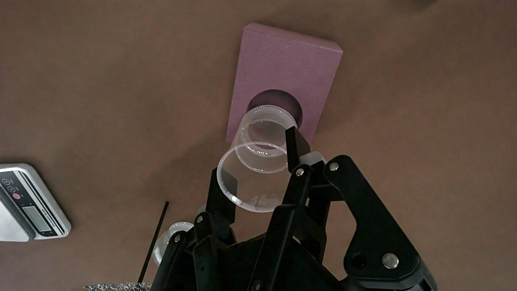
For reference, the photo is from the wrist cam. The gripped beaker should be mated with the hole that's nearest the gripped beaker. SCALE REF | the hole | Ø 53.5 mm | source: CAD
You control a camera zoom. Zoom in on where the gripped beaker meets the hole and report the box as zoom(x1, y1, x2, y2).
zoom(190, 50, 330, 190)
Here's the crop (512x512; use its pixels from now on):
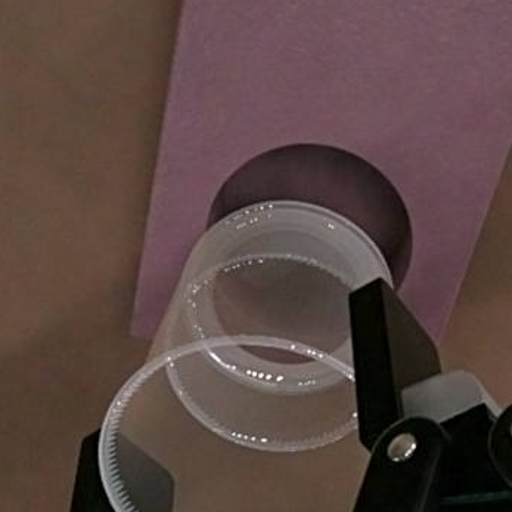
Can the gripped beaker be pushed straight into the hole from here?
No. Move the gripped beaker 2 mm right and 8 mm towards the camera. Then slide it straight in.
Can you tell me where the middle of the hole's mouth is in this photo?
(307, 244)
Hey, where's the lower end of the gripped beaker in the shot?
(287, 296)
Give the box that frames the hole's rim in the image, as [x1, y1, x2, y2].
[205, 143, 412, 335]
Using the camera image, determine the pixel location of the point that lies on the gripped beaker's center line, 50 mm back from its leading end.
(265, 409)
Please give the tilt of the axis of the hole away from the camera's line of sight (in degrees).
24 degrees
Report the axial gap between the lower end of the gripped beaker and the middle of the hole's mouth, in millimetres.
15 mm
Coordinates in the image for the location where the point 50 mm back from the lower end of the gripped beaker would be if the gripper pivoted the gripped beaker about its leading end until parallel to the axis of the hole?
(262, 406)
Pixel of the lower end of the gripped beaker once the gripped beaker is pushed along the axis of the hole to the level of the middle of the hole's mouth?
(292, 271)
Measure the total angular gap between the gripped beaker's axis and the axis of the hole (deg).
1 degree
